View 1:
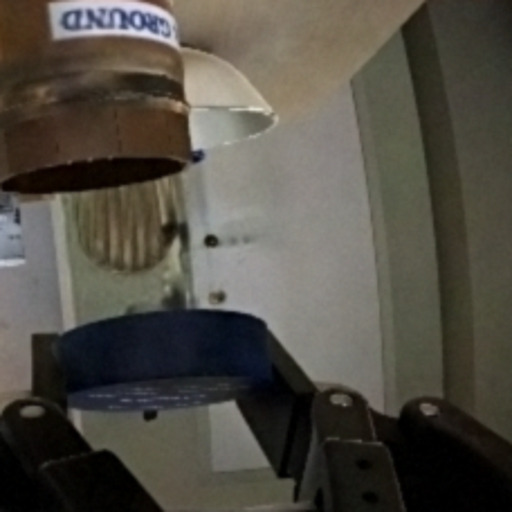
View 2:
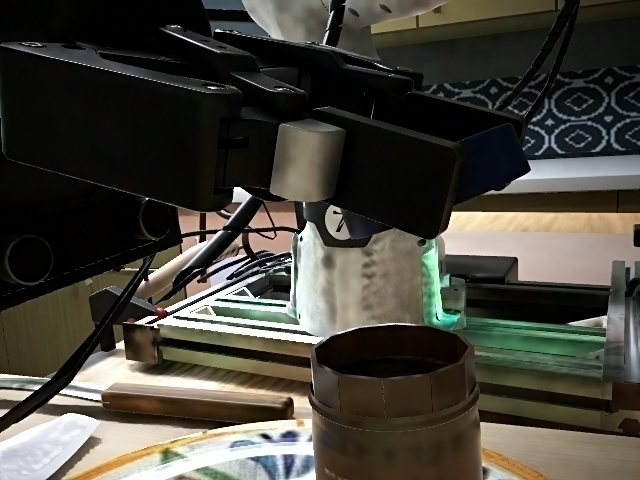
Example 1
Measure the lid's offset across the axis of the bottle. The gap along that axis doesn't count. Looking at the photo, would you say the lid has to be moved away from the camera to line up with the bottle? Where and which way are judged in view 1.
No
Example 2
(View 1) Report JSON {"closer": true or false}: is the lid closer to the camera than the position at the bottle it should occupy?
{"closer": false}
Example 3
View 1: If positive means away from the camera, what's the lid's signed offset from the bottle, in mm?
+12.1 mm
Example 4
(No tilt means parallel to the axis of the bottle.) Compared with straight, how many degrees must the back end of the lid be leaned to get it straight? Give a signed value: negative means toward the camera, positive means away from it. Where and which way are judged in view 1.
+19.2°
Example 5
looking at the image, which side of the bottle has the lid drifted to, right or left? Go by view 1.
right
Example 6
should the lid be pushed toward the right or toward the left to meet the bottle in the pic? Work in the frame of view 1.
toward the left
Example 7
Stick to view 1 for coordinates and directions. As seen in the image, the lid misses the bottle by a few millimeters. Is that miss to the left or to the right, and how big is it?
To the right, 11.4 mm
